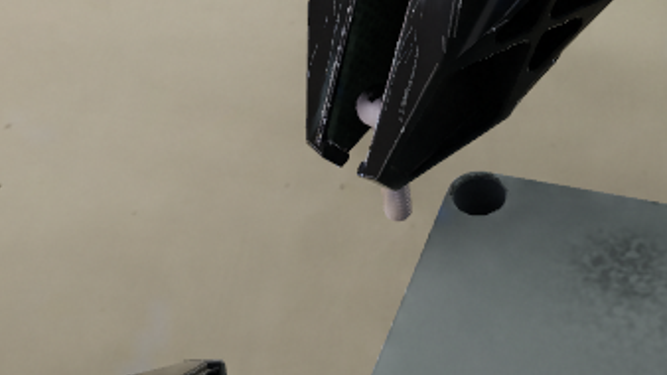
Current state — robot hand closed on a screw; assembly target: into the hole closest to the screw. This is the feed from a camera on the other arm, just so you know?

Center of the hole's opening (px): [479, 194]
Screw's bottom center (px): [398, 213]
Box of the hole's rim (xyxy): [452, 174, 506, 214]
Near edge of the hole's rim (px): [482, 214]
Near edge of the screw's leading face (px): [399, 224]
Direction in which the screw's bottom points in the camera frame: [0.04, 0.65, 0.76]
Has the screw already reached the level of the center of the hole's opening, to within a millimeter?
Yes
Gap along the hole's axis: 0.5 mm
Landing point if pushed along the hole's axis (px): [399, 216]
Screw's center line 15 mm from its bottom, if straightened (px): [388, 142]
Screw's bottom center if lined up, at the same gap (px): [479, 192]
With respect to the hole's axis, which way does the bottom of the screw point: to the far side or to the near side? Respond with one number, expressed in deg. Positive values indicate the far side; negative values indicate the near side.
-1.0
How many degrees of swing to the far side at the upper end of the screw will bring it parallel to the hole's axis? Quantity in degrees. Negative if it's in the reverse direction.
-1.0
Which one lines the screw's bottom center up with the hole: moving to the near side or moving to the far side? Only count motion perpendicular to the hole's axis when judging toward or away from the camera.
Far side
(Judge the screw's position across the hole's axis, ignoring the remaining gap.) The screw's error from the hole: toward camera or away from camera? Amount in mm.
Toward camera, 2.6 mm.
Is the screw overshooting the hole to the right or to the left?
left
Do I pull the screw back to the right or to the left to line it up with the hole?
right
